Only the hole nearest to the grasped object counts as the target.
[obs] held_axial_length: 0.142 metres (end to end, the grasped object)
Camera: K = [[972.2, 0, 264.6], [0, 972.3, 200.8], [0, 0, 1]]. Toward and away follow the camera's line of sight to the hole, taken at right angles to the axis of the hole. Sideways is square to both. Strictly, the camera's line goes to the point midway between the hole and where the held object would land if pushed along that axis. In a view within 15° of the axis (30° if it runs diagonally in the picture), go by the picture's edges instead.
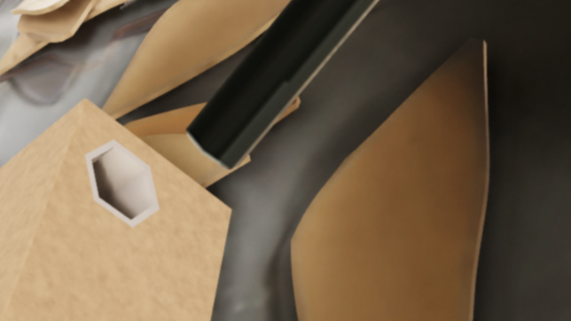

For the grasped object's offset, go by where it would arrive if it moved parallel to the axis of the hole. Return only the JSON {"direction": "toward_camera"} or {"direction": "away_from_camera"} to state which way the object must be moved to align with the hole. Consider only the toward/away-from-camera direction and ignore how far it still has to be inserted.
{"direction": "away_from_camera"}

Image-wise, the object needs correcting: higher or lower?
Higher

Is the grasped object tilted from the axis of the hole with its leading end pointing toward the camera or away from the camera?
toward

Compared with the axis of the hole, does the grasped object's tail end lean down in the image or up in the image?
up

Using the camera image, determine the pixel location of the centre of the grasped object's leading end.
[209, 151]

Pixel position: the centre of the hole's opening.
[123, 182]

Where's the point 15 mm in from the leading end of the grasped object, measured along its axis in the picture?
[282, 64]

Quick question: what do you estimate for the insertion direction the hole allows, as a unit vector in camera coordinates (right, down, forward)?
[-0.70, 0.44, 0.56]

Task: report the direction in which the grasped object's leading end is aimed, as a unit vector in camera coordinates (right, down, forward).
[-0.63, 0.73, 0.26]

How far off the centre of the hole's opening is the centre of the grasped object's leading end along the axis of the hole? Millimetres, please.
21 mm

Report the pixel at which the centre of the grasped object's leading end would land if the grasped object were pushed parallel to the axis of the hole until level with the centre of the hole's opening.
[110, 219]
